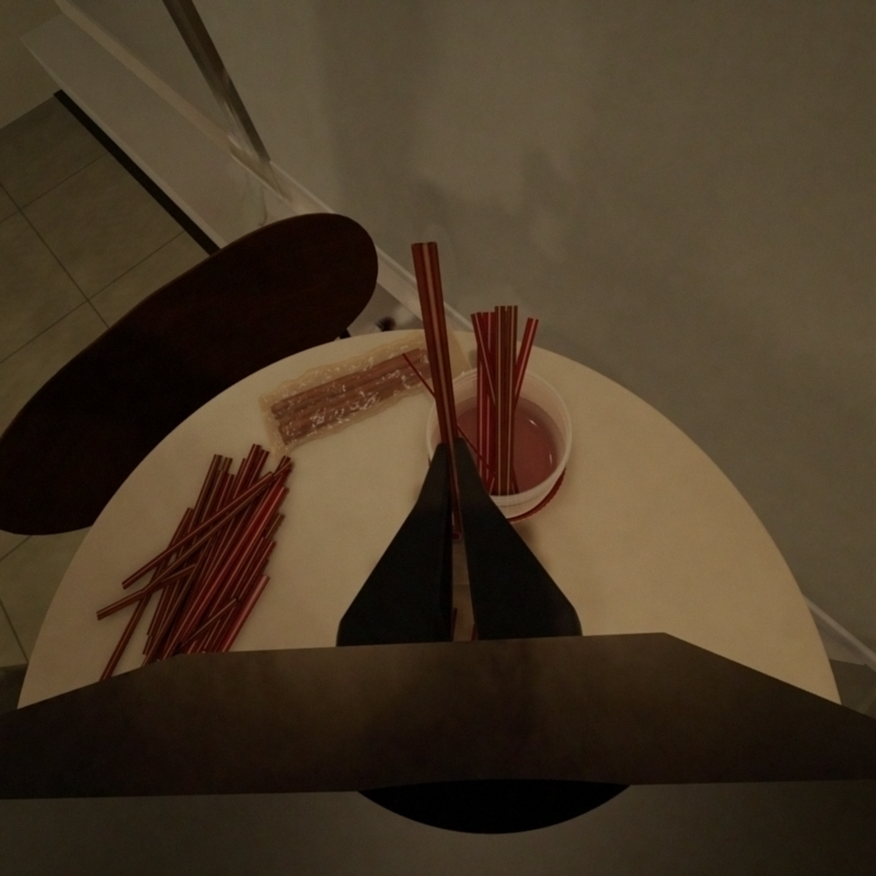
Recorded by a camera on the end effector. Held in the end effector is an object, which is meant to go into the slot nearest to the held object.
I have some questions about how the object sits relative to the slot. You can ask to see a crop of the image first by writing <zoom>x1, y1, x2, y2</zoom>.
<zoom>420, 480, 530, 590</zoom>
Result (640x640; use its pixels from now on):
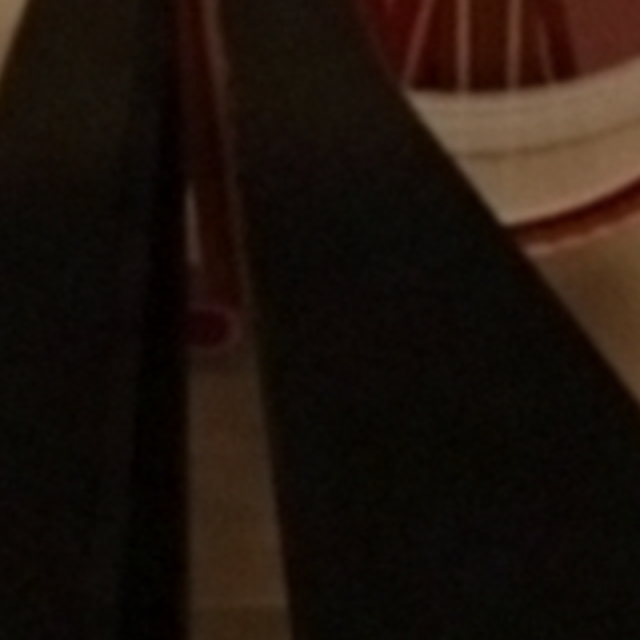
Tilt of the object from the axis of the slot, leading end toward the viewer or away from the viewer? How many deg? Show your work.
Leading end at [246, 295]
30 mm back along its center line: [214, 65]
If it were straight, that would be at [206, 92]
The difference has a component of 25.3 px away from the viewer
At about 12.6 px/mm, that's 25.3 / 12.6 = 2.0 mm
Its back end leans asin(2.0 / 30) = 4° that way, so its leading end points toward the viewer
Final answer: Toward, 4°
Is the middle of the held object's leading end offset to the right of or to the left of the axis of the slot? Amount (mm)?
Right, 5.5 mm
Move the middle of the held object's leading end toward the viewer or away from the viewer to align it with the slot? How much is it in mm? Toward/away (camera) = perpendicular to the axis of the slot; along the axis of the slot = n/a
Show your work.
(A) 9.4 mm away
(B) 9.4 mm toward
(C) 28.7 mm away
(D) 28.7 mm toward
Leading end at [246, 295], slot at [184, 329]
Gap along the axis ≈ 21.9 mm
Pushed straight in, it lands at [269, 415]
Its miss has a component of 102.7 px toward the viewer
Scale that way ≈ 10.96 px/mm
Offset = 102.7 / 10.96 = 9.4 mm
Final answer: A
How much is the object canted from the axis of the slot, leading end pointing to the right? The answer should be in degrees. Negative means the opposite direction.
-2
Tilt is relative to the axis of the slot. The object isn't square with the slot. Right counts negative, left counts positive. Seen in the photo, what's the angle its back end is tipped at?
-2°
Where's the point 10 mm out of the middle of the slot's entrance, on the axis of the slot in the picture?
[171, 274]
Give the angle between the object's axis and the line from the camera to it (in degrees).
31°
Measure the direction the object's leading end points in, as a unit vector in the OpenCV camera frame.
[0.11, 0.68, 0.72]
